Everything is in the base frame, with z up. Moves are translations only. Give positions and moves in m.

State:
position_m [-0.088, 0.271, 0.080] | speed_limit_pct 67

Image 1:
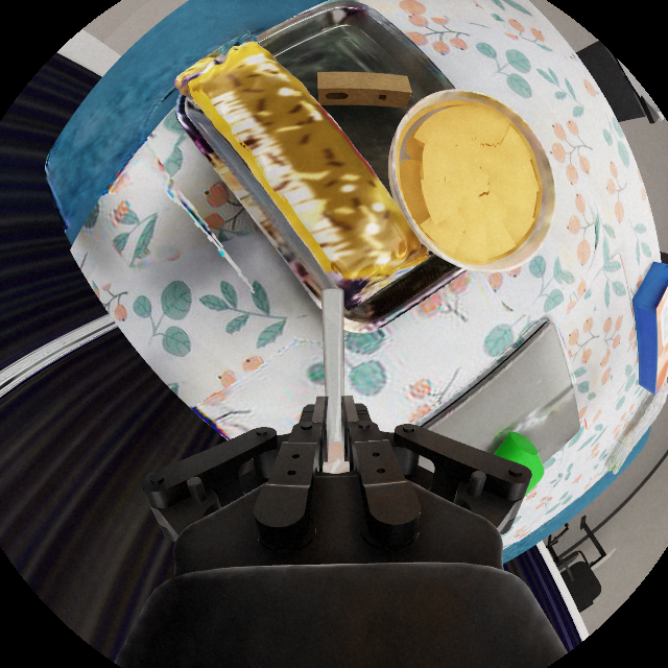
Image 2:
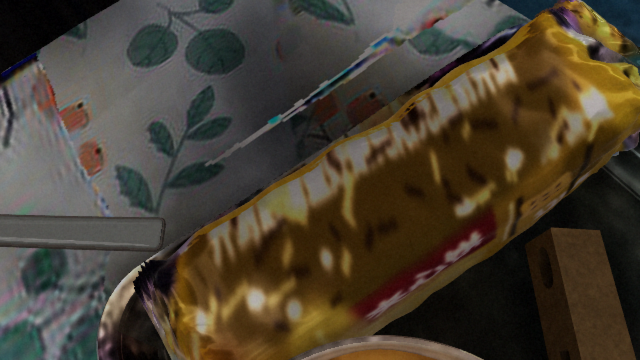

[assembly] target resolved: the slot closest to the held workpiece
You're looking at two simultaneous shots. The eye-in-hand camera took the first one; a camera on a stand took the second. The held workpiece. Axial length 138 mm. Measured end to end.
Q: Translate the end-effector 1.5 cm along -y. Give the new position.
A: [-0.088, 0.256, 0.080]
